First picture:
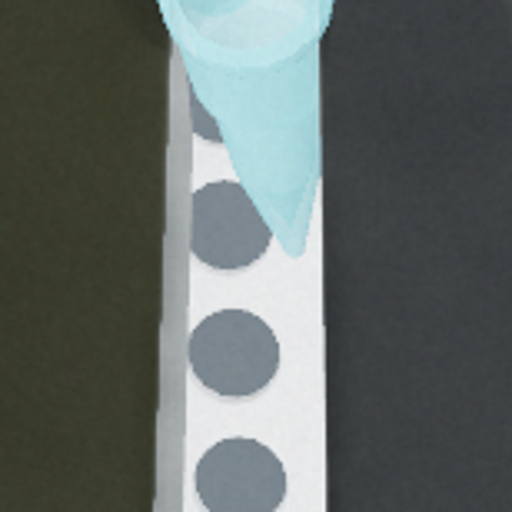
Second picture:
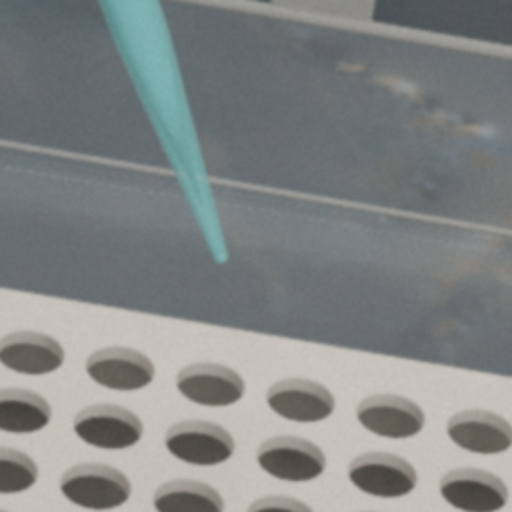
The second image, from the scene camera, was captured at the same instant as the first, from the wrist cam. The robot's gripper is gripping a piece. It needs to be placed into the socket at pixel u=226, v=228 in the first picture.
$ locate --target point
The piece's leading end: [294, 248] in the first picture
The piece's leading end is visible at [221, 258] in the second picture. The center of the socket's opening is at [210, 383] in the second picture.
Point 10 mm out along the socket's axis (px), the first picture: [220, 256]
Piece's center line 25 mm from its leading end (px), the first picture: [280, 171]
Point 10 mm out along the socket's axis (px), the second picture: [222, 315]
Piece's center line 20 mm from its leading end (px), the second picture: [170, 117]
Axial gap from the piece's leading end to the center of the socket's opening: 13 mm
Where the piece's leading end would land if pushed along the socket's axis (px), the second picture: [206, 349]
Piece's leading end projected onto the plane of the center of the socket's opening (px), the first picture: [298, 211]
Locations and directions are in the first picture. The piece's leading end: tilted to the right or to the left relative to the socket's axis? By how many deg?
1.1 deg right
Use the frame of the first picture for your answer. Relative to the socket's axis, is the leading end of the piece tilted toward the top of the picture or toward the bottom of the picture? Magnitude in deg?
24.4 deg down
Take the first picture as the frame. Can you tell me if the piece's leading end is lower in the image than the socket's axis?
No
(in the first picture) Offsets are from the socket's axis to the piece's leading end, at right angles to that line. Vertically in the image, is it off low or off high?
High
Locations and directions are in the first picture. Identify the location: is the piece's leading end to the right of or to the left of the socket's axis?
Right
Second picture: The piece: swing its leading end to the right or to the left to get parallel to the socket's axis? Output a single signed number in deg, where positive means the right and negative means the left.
-24.4
